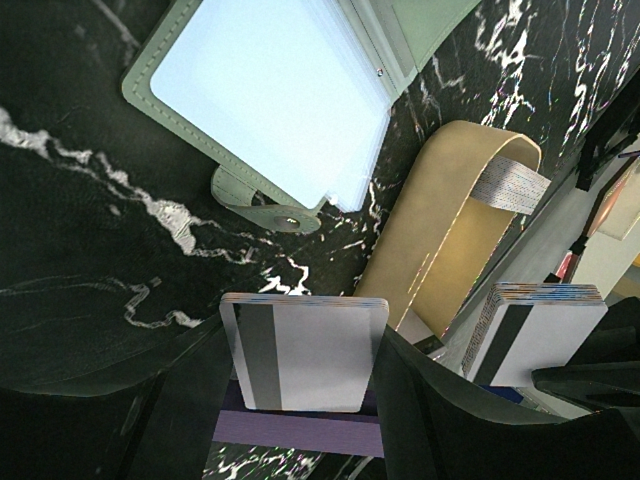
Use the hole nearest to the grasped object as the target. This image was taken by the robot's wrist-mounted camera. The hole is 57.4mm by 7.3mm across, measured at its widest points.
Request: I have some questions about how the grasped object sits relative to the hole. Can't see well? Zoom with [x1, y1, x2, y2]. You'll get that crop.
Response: [150, 190, 430, 470]
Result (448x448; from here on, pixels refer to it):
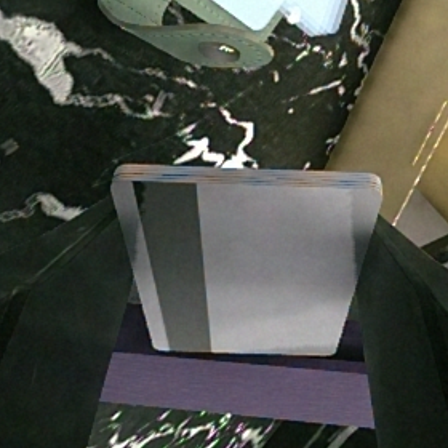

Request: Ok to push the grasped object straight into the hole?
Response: No. Tilt the grasped object's back end 4 degrees left and 4 degrees to the far side, pivoting on its leading end. Turn it 5 degrees clockwise, as seen from its back end. Move the grasped object 12.8 mm right. Then slide it straight in.
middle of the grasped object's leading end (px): [245, 346]
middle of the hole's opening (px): [287, 343]
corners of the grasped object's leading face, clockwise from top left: [158, 336], [331, 342], [332, 355], [156, 350]
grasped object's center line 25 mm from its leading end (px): [245, 310]
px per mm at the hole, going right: 3.2
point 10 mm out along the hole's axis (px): [286, 328]
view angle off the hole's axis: 24 degrees
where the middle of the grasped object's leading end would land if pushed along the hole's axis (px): [246, 351]
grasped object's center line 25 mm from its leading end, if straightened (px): [238, 305]
